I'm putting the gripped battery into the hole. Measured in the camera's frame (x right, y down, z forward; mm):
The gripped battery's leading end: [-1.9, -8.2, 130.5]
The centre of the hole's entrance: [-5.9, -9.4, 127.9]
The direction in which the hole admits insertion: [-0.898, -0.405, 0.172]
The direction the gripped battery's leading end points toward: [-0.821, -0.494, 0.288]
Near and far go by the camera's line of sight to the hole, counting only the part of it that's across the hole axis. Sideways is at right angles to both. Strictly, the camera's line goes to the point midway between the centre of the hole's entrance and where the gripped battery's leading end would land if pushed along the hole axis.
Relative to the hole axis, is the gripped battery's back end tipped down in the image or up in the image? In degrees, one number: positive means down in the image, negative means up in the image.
6

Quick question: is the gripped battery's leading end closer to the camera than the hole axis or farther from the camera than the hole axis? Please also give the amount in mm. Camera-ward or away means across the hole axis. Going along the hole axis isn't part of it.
3.3 mm farther

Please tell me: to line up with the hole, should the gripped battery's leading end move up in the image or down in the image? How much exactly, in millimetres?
0.5 mm down

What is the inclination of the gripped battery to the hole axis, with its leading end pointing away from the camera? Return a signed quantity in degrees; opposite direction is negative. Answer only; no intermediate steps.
7
